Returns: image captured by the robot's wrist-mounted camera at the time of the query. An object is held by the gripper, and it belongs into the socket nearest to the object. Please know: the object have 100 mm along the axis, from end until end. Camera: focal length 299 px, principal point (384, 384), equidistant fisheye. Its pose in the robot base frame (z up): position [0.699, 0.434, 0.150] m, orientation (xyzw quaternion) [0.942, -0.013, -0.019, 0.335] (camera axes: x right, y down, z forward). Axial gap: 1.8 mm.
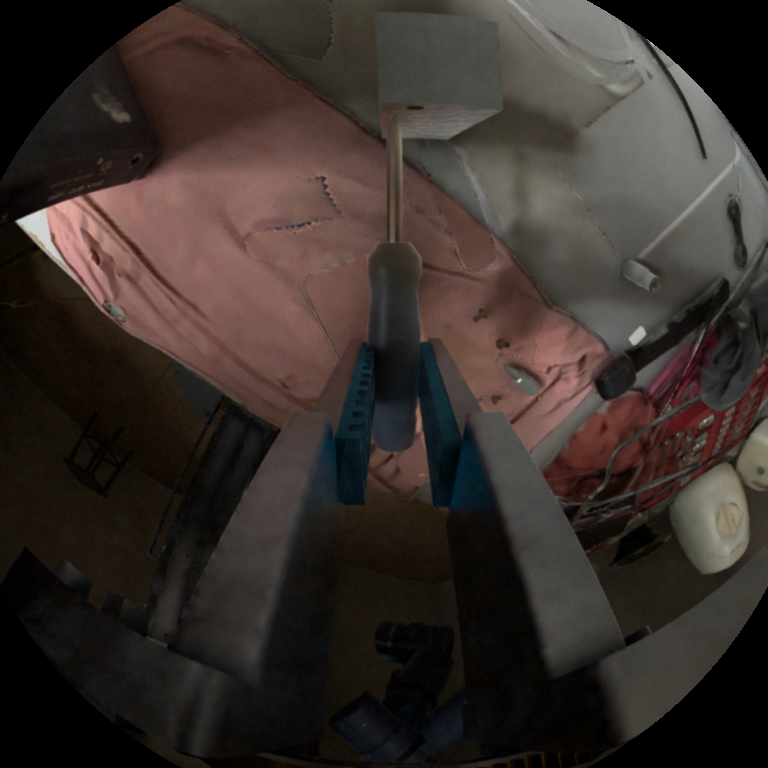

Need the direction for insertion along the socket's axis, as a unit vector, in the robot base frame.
[0.00, 1.00, 0.00]
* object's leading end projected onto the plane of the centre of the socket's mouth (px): (393, 108)
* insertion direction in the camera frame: [-0.04, -0.78, -0.63]
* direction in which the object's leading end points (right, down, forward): [-0.01, -0.88, -0.47]
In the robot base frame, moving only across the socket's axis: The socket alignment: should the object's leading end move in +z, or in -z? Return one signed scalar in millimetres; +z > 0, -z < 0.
0.1
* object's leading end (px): (393, 114)
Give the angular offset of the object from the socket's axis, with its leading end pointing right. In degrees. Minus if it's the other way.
1
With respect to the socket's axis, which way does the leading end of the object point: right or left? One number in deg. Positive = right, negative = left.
1
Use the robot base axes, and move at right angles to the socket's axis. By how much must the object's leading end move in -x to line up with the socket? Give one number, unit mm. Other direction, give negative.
-5.5
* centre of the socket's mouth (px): (415, 107)
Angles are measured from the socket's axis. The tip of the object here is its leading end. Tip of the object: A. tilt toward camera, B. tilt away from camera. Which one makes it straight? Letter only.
A
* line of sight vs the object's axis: 66 degrees
